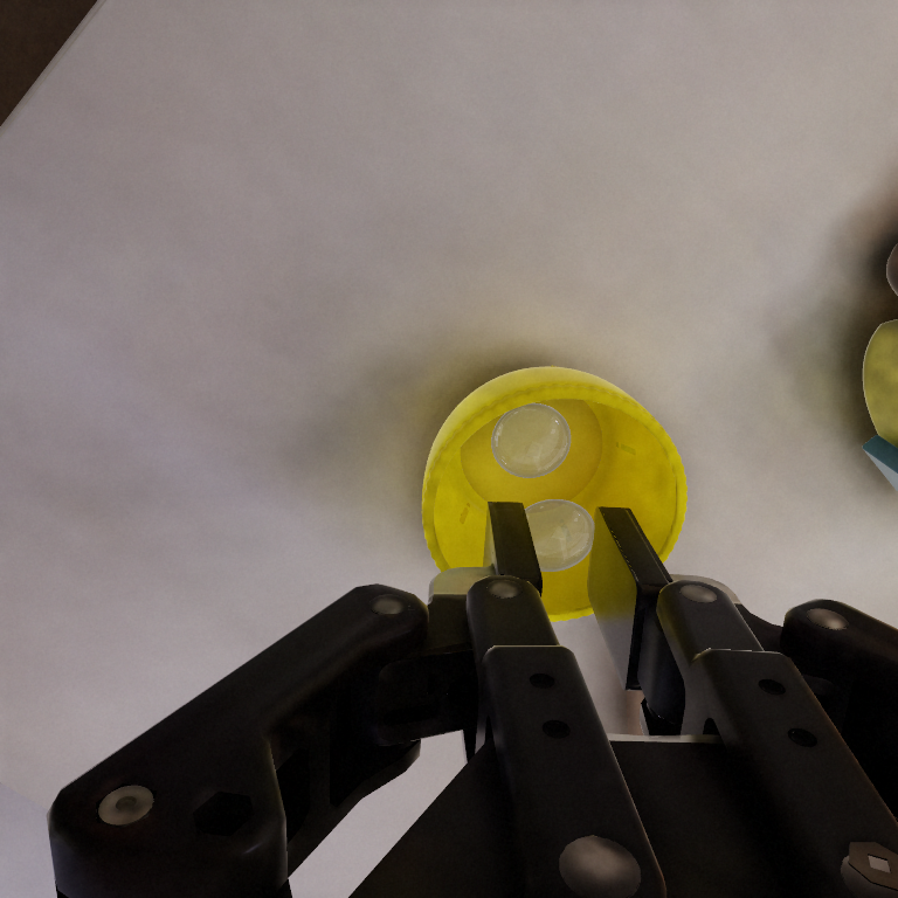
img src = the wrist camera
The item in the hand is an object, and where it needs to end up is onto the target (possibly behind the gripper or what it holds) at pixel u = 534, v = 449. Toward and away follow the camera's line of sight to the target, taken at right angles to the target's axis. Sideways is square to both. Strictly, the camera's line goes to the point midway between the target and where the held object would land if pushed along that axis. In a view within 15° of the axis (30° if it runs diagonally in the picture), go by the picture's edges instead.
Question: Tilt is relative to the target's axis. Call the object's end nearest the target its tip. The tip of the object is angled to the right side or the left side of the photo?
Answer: It is angled to the right side.
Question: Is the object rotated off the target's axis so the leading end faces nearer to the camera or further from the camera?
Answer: Nearer
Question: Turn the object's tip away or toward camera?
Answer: away
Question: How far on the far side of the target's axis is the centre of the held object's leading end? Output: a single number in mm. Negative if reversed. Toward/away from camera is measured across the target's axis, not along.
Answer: +8
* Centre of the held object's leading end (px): [550, 527]
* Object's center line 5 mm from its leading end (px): [553, 544]
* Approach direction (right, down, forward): [-0.07, -0.41, 0.91]
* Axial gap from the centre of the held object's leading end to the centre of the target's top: 23 mm
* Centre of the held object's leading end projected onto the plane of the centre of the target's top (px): [533, 480]
